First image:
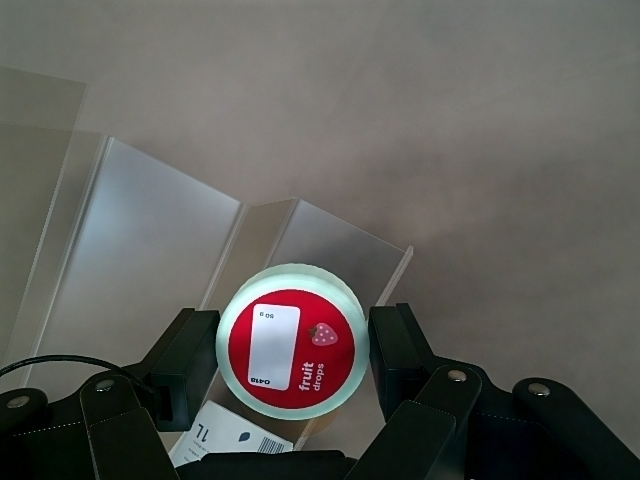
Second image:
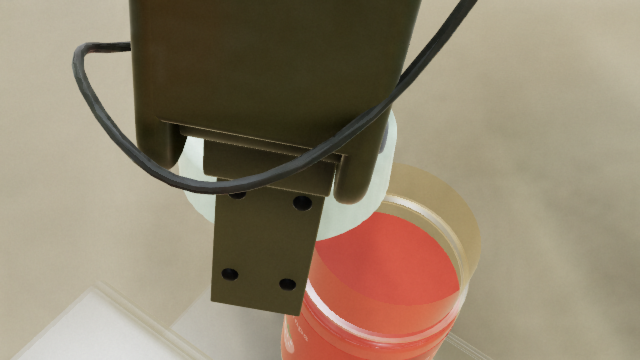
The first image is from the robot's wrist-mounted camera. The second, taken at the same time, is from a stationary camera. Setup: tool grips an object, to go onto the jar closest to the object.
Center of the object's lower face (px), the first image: [295, 331]
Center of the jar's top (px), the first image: [288, 390]
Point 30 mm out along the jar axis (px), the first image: [271, 437]
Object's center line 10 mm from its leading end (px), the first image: [293, 342]
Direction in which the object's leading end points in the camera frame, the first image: [0.00, -0.16, 0.99]
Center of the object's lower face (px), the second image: [285, 167]
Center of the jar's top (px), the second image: [396, 226]
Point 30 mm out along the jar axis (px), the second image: [423, 153]
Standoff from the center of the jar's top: 9.5 mm
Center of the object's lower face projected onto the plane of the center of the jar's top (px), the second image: [282, 189]
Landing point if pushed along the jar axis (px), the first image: [299, 321]

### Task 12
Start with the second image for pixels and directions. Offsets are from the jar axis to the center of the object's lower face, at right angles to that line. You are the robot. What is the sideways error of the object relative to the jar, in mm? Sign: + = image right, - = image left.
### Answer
-32.7 mm

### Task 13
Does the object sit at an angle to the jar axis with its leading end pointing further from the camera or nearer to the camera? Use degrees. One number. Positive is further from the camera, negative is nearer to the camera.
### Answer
-6.9

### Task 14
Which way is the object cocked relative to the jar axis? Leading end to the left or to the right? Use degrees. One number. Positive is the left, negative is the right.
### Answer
-4.8

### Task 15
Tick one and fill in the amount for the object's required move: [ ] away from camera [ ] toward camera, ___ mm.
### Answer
Toward camera, 3.2 mm

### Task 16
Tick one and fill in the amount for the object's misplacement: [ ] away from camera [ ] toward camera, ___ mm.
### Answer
Away from camera, 3.2 mm

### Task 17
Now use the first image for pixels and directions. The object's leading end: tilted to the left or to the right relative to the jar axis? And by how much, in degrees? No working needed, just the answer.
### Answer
5.3 deg left

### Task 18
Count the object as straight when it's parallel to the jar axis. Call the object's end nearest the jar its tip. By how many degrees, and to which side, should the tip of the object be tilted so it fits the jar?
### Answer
5.3° to the right

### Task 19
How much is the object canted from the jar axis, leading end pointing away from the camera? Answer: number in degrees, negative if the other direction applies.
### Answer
6.5

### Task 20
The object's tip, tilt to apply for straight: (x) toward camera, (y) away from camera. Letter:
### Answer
x
